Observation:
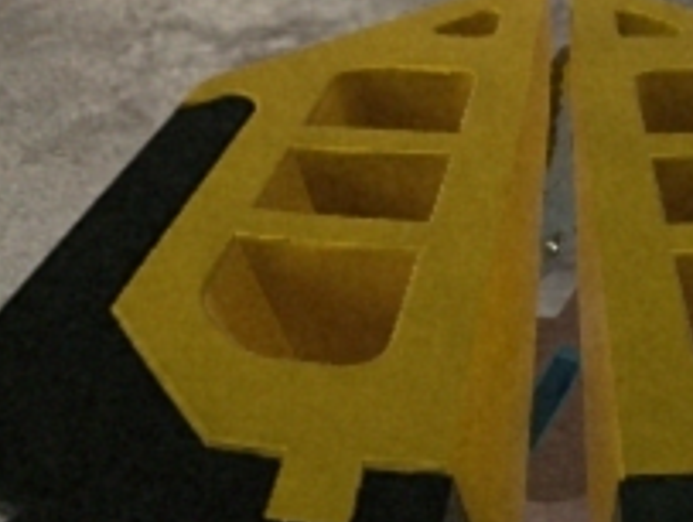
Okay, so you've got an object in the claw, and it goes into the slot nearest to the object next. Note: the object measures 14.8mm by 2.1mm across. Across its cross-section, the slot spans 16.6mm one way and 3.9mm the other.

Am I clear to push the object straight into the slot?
No. Tilt the object's rear end 7° left and 14° to the near side, pivoting on its leading end. Twist it 6° counterclockwise, as seen from its rear end. Move the object 0.7 mm left and 5.7 mm to the near side. Then slide it straight in.
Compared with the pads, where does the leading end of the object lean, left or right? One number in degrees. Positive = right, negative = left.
-6
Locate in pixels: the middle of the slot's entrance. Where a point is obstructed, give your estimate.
(542, 404)
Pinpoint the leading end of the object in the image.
(542, 272)
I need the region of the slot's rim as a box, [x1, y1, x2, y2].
[500, 354, 582, 458]
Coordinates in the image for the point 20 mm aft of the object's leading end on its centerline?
(558, 137)
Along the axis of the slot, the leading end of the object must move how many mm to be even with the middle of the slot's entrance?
25.0 mm
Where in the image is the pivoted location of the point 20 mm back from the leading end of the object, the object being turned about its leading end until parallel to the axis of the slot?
(539, 166)
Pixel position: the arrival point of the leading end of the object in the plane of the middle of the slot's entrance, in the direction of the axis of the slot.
(546, 369)
